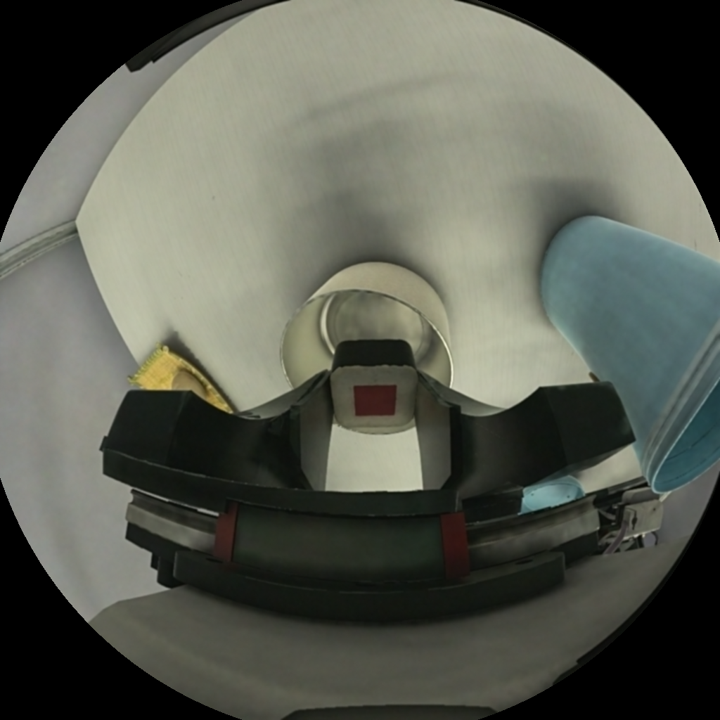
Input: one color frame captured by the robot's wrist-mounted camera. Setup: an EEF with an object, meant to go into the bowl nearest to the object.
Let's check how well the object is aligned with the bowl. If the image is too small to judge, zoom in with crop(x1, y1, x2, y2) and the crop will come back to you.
crop(150, 180, 540, 570)
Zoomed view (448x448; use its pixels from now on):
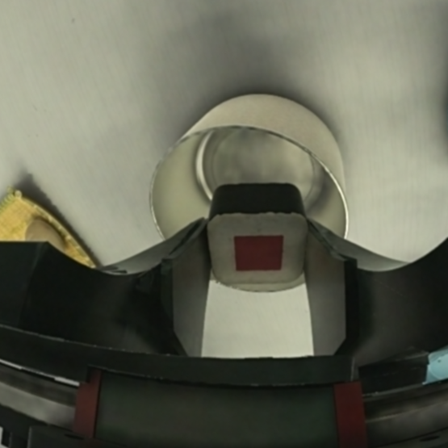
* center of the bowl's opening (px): x=242, y=225
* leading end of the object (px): x=256, y=218
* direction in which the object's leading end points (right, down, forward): [0.02, -0.56, 0.83]
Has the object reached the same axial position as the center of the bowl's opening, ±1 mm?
no
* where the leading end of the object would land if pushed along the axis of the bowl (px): x=260, y=208
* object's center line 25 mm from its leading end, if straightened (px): x=246, y=252
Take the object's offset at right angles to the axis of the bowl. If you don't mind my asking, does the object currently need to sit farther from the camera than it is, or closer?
farther
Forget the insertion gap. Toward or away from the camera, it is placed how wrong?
Too much toward the camera
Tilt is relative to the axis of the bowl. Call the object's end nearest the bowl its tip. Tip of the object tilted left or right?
Left
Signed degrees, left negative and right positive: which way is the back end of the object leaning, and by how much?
+11°
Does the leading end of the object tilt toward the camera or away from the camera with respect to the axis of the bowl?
away
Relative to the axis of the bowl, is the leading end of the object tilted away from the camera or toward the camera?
away
